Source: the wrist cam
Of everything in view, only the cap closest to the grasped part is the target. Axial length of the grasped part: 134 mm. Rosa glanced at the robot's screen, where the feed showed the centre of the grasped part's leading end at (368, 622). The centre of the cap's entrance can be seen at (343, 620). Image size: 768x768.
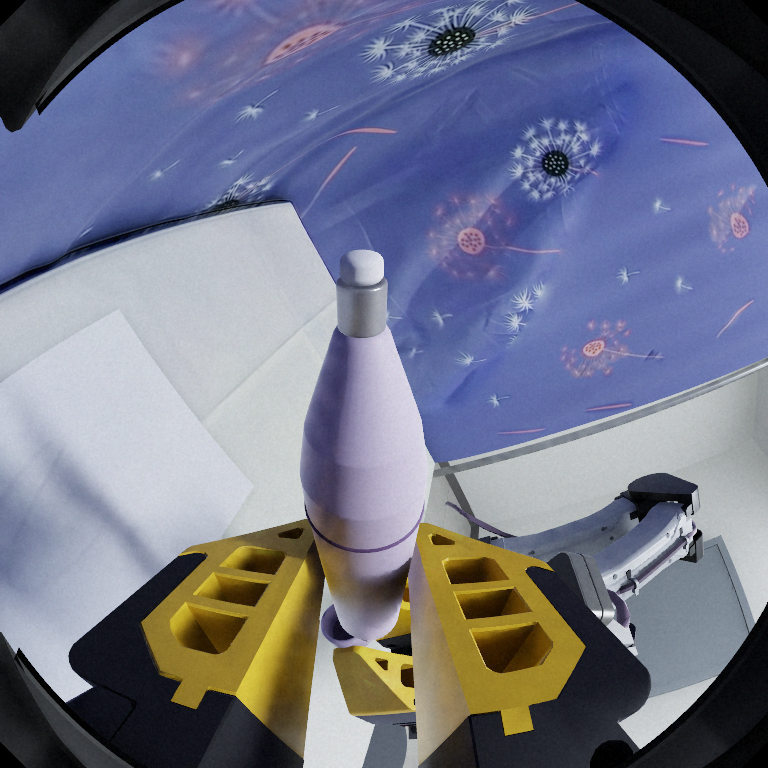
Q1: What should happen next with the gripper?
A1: Swing the grasped part's tail end 16 degrees left and 7 degrees up in the image, pivoting on its leading end. Shift the grasped part 12.2 mm left and 3.4 mm up in the image. Then slide it straight in.
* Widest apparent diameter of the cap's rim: 43 px
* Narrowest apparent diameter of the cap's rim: 37 px
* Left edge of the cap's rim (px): (322, 621)
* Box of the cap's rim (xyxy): [322, 602, 364, 640]
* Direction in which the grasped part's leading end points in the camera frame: [-0.03, 0.79, 0.61]
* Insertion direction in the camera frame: [0.24, 0.83, 0.50]
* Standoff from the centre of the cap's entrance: 5.1 mm
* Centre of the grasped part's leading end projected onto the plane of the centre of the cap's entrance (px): (371, 626)
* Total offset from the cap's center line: 12.7 mm
